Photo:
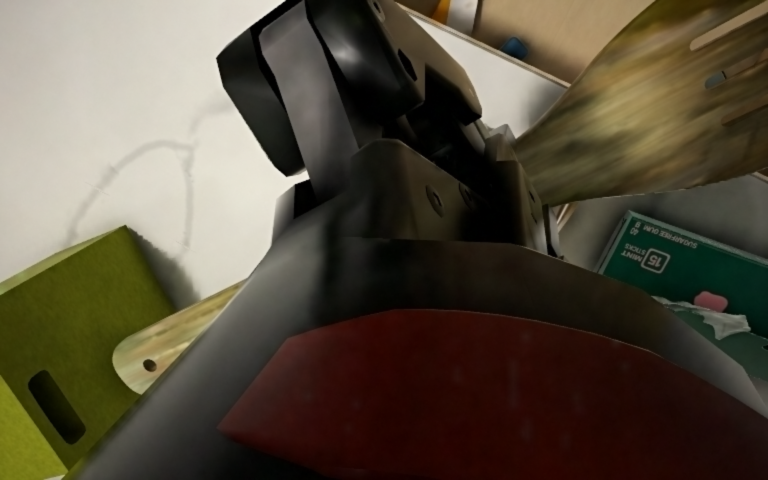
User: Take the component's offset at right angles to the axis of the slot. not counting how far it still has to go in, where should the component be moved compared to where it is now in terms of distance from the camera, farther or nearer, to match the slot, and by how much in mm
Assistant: nearer, 21.0 mm

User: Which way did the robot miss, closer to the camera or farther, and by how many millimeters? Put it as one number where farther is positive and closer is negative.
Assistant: +21.0 mm

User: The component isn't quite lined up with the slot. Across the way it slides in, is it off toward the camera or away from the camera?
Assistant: away

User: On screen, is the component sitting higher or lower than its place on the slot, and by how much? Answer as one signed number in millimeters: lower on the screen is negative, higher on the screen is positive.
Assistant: +4.9 mm

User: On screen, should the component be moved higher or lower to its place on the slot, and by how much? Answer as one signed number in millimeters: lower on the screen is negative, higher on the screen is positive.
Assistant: -4.9 mm

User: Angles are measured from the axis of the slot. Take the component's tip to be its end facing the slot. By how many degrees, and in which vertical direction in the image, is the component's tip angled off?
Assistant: 8° down

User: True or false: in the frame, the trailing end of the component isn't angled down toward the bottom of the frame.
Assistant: True

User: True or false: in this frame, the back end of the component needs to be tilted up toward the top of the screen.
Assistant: False
